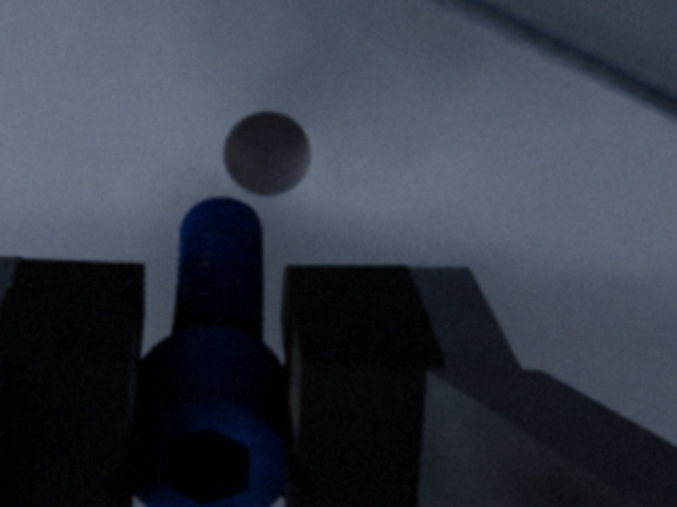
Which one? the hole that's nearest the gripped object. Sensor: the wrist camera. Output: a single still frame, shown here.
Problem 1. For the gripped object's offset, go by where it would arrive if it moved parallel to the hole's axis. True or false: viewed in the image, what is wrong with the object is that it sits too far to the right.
False
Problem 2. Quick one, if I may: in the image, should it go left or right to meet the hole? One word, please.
right
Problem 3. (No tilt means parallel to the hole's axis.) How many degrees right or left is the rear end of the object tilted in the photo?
2.1° right.
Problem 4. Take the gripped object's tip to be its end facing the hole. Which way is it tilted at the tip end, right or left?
left
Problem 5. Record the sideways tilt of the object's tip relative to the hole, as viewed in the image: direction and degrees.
Left, 2.1°
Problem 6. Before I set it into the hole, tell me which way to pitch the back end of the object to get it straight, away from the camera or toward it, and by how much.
Toward the camera by 14.3°
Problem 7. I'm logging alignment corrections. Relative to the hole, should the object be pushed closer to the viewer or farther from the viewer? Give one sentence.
It should be pushed closer to the viewer.
